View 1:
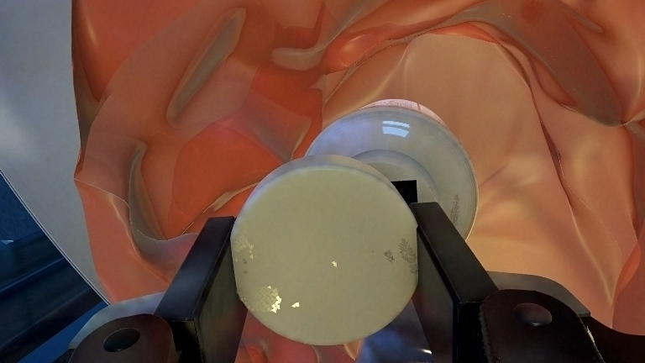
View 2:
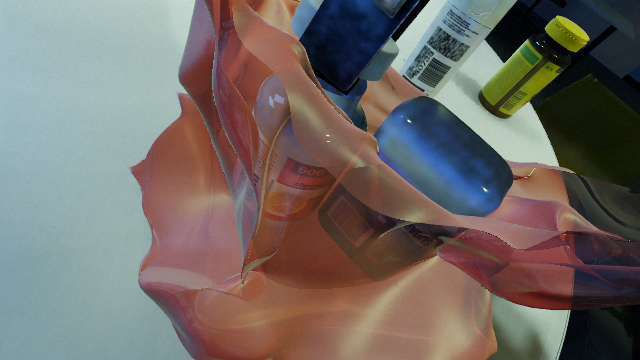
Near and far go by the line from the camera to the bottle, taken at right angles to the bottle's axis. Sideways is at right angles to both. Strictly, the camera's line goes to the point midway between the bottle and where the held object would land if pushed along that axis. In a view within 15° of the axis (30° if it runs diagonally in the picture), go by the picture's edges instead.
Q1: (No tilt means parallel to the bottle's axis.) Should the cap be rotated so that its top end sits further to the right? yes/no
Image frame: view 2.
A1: no

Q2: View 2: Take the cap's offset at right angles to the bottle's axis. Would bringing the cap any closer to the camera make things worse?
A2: Yes

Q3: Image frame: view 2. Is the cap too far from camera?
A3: No

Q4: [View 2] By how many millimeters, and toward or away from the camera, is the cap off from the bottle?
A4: 10.0 mm toward the camera.

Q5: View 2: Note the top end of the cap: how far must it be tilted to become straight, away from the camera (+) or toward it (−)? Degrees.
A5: -11°

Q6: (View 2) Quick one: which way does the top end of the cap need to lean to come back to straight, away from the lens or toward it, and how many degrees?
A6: Toward the lens, 11°

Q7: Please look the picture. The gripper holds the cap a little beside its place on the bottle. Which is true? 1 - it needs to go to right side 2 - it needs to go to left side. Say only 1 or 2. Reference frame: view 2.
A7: 1
